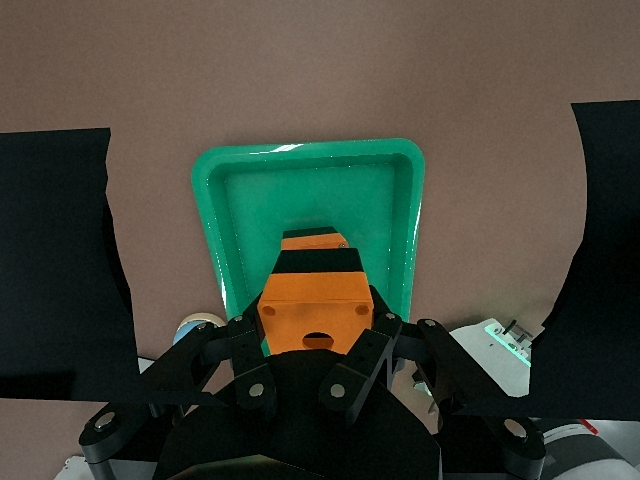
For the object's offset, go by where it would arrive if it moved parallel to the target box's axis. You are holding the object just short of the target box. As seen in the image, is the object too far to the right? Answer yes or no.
Yes

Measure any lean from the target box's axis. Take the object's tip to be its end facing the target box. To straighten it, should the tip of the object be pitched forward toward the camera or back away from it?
The tip should be pitched back away from the camera.

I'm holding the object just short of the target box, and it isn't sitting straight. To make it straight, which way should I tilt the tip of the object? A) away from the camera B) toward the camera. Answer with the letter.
A

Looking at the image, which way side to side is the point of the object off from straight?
Right

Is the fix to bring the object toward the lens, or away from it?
Away from the lens, 7.5 mm.
